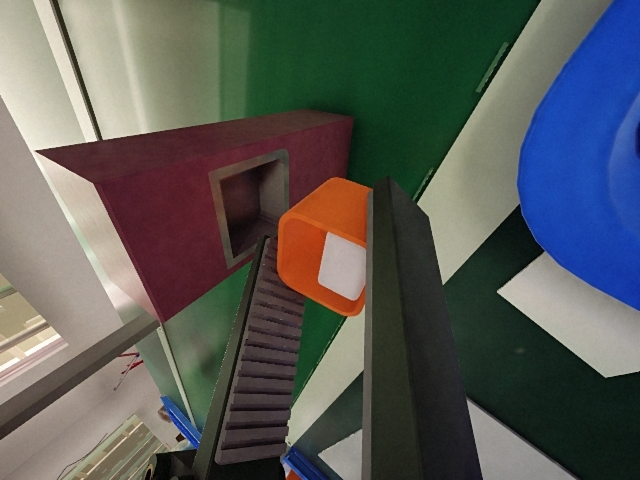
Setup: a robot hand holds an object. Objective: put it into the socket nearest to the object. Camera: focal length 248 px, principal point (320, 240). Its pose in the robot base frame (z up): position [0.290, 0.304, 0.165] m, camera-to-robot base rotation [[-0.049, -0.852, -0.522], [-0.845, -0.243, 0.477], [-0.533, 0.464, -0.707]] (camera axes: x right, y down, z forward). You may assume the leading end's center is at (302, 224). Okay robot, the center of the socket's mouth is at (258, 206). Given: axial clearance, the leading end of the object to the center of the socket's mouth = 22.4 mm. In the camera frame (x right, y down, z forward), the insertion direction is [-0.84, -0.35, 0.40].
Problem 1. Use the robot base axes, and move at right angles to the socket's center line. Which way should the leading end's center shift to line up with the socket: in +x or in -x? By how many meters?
-x, 0.0001 m
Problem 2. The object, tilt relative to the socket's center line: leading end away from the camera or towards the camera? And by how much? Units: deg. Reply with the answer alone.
Towards, 7 degrees
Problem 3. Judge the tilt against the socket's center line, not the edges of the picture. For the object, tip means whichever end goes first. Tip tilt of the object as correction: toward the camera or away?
As correction, the tip should be tilted 7° away from the camera.
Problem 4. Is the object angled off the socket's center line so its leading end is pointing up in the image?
Yes
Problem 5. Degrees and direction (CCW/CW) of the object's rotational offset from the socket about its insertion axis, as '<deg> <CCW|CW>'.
2 CCW
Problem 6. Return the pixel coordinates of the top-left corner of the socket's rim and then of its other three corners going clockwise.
(219, 179), (283, 156), (284, 224), (233, 258)
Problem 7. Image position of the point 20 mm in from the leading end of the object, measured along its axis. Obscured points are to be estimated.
(350, 245)
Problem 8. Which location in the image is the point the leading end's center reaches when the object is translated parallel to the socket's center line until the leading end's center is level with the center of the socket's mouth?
(258, 206)
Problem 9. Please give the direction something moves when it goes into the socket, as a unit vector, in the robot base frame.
[0.13, 0.99, 0.00]
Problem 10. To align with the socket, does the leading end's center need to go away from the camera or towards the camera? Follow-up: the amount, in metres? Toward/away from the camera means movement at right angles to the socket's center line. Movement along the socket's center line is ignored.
Away, 0.0002 m
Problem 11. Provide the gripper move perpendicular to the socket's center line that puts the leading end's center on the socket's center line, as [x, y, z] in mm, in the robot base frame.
[-0.1, 0.0, -0.2]
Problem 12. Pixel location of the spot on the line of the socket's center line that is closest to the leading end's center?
(303, 224)
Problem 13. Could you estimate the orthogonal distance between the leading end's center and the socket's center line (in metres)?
0.0002 m
